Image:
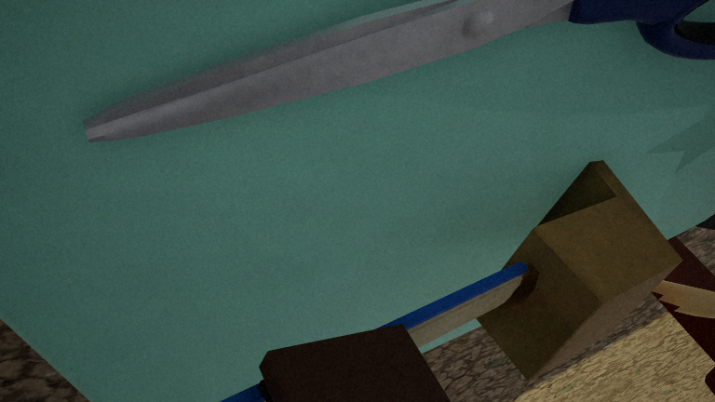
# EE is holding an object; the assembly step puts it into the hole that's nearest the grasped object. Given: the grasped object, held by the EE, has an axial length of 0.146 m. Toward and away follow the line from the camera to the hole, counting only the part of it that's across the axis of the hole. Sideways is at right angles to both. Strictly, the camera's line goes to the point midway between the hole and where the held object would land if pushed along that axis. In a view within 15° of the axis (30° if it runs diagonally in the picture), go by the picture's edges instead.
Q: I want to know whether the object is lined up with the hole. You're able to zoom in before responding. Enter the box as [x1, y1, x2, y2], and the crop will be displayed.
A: [410, 160, 610, 360]
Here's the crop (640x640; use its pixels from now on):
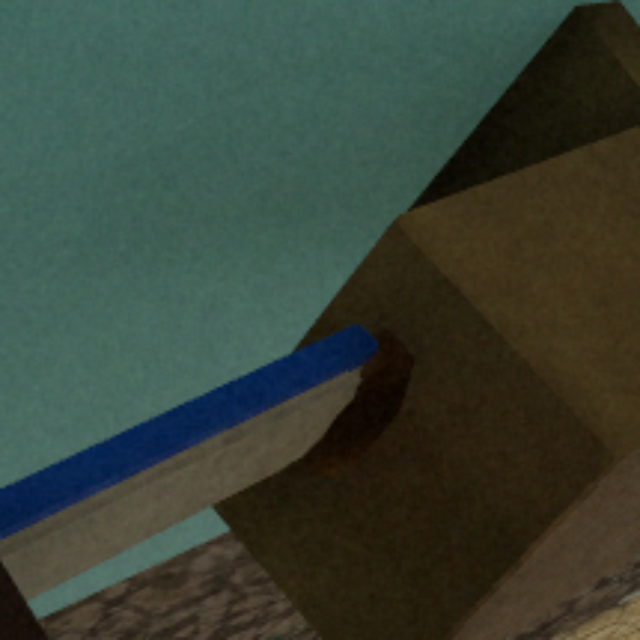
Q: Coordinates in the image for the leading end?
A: (334, 386)
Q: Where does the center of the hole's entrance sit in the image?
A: (349, 405)
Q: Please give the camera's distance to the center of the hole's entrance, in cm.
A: 17.5 cm
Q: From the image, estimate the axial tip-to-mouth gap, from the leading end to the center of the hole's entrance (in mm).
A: 1
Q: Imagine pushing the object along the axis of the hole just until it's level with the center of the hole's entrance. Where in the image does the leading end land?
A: (340, 383)
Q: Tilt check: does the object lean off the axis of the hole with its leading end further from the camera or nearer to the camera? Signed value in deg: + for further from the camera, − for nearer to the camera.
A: 0
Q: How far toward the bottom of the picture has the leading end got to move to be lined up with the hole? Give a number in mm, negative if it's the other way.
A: 2
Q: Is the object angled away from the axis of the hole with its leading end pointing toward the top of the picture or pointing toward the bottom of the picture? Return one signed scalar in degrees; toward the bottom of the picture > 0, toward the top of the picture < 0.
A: -1
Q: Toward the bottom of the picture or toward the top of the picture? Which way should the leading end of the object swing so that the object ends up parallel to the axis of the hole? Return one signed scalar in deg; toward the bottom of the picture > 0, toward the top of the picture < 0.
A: 1
